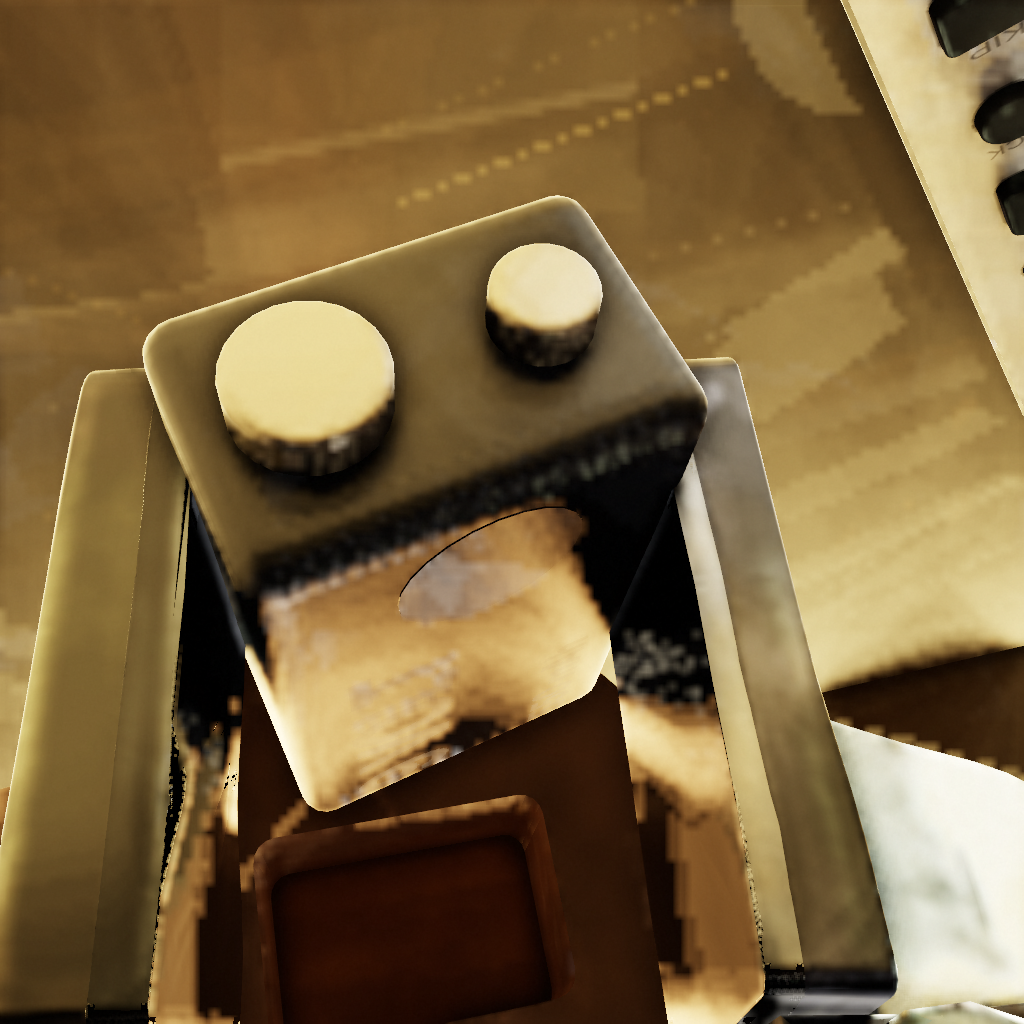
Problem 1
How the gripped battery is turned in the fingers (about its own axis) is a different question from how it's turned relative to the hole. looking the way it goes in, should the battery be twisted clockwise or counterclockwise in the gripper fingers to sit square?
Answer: clockwise
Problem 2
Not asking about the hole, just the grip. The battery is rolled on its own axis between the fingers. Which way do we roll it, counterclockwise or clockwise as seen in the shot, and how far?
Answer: Clockwise, 22°
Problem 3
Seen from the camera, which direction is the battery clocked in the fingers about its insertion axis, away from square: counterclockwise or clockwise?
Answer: counterclockwise
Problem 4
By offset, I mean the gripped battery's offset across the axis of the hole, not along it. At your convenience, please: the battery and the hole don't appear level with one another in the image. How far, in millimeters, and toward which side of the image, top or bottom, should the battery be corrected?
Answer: Toward the bottom, 17.4 mm
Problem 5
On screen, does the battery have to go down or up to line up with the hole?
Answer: Down
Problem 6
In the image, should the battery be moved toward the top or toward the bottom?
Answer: Bottom
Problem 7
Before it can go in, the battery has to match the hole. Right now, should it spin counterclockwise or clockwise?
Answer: clockwise
